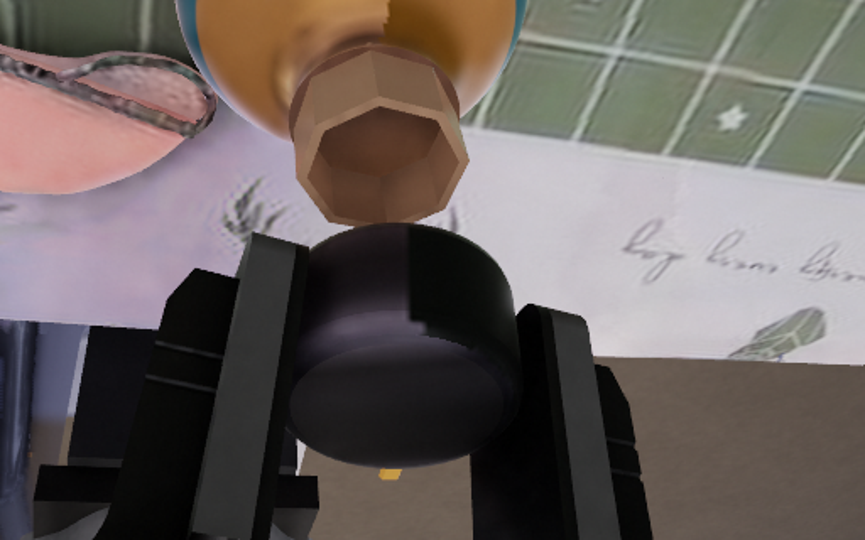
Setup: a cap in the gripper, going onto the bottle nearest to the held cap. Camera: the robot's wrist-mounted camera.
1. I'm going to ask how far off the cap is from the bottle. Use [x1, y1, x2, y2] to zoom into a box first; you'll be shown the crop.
[110, 0, 630, 520]
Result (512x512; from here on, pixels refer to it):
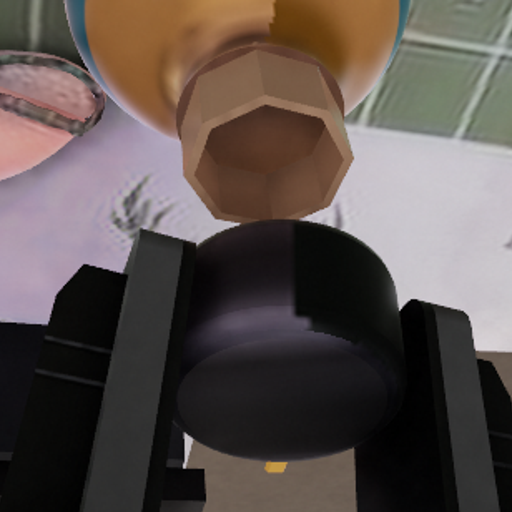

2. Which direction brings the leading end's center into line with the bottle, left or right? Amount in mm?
Right, 0.8 mm

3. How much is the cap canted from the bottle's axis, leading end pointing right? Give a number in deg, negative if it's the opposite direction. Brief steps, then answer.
Leading end at (282, 293)
10 mm back along its center line: (282, 352)
If it were straight, that would be at (291, 351)
The difference has a component of 8.9 px left
At about 8.04 px/mm, that's 8.9 / 8.04 = 1.1 mm
Its back end leans asin(1.1 / 10) = 6° that way, so its leading end points right
Answer: 6

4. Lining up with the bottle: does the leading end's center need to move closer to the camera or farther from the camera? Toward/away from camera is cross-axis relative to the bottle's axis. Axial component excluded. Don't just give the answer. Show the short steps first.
Leading end at (282, 293), bottle at (268, 167)
Gap along the axis ≈ 20.0 mm
Pushed straight on, it lands at (267, 194)
Its miss has a component of 26.5 px farther from the camera
Scale that way ≈ 5.24 px/mm
Offset = 26.5 / 5.24 = 5.1 mm
Answer: Closer

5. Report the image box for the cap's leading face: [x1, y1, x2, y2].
[170, 211, 393, 361]

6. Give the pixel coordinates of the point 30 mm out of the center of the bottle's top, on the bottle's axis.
(294, 324)

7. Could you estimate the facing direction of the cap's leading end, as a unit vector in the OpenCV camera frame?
[-0.03, -0.72, 0.69]
